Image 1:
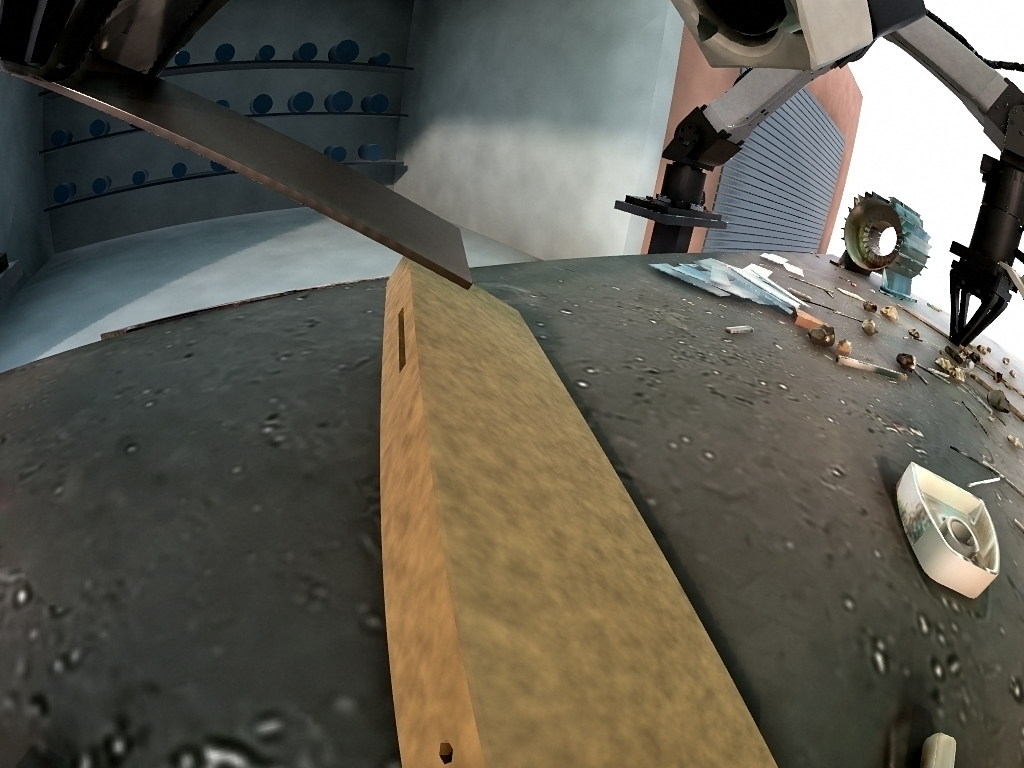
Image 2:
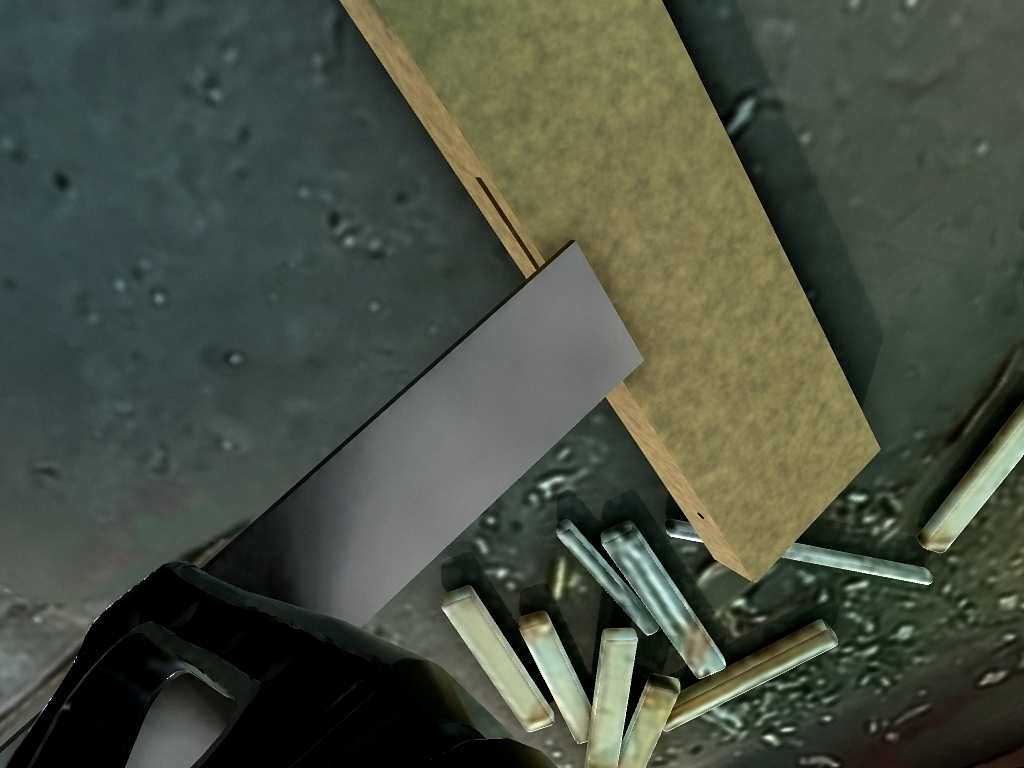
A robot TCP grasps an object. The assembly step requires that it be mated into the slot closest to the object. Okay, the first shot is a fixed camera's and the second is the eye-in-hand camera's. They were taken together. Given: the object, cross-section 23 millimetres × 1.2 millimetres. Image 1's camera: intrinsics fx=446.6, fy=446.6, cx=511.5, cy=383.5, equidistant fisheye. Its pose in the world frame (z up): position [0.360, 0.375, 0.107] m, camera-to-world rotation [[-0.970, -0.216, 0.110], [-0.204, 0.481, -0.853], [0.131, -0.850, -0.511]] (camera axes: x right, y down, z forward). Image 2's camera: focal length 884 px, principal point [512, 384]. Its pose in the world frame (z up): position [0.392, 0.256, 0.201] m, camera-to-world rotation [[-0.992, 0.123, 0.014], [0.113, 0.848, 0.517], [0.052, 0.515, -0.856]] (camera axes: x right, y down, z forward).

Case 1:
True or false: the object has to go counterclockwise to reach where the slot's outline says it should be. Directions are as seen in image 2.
True.

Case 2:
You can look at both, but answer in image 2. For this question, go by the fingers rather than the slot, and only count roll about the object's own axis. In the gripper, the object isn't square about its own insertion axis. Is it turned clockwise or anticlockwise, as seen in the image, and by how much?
clockwise, 5.3°

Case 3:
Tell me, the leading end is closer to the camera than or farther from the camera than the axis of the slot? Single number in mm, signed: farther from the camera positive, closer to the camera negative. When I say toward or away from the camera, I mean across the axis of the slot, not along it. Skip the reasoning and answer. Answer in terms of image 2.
-14.2

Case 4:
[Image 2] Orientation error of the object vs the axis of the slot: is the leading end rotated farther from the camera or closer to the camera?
Closer

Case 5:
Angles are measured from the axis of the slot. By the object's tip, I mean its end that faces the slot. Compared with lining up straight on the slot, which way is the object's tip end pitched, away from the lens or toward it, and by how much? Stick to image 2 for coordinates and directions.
Toward the lens, 1.5°
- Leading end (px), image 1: [463, 255]
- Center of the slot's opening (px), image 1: [401, 335]
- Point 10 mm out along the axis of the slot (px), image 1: [352, 310]
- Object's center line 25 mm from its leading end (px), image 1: [315, 175]
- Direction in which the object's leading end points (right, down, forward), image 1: [0.79, 0.38, 0.48]
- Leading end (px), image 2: [609, 302]
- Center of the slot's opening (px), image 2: [519, 240]
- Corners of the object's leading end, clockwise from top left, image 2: [571, 238], [576, 240], [644, 360], [640, 357]
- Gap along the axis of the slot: 0.8 mm
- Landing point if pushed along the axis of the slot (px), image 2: [614, 298]
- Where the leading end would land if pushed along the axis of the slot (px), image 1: [468, 257]

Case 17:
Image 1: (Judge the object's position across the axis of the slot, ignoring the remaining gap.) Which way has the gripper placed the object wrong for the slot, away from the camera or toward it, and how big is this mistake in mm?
Toward the camera, 13.4 mm.
